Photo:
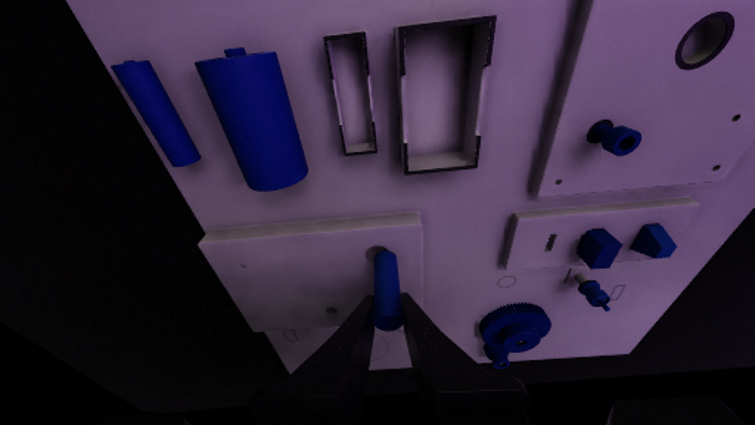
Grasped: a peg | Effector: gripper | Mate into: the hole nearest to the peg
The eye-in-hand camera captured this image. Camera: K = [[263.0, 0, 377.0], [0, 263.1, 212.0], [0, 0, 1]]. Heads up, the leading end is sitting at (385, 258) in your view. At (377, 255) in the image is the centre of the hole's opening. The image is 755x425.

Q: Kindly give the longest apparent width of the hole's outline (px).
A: 24
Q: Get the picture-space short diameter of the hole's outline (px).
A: 18
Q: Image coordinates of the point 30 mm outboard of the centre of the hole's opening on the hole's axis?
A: (378, 289)
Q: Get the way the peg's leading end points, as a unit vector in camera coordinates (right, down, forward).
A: [-0.02, -0.57, 0.82]
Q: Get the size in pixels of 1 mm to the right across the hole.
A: 1.4
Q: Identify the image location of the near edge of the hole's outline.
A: (376, 245)
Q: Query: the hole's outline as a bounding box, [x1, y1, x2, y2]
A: [365, 245, 389, 263]
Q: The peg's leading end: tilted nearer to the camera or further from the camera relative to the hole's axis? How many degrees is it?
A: 0.2° nearer
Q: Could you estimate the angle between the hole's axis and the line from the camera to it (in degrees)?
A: 43.6
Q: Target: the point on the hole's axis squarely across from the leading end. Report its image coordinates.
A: (377, 256)
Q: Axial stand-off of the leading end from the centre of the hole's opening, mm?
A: 1.7 mm
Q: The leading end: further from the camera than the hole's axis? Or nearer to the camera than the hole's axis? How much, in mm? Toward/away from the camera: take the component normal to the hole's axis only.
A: 2.0 mm further
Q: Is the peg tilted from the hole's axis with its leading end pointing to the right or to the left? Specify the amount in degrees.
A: 0.0°
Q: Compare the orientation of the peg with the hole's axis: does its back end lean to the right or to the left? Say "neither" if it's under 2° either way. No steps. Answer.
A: neither
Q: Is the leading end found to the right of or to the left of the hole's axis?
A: right
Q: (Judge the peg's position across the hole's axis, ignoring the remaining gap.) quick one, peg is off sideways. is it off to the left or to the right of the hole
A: to the right
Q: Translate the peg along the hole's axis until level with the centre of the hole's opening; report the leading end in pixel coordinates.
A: (385, 256)
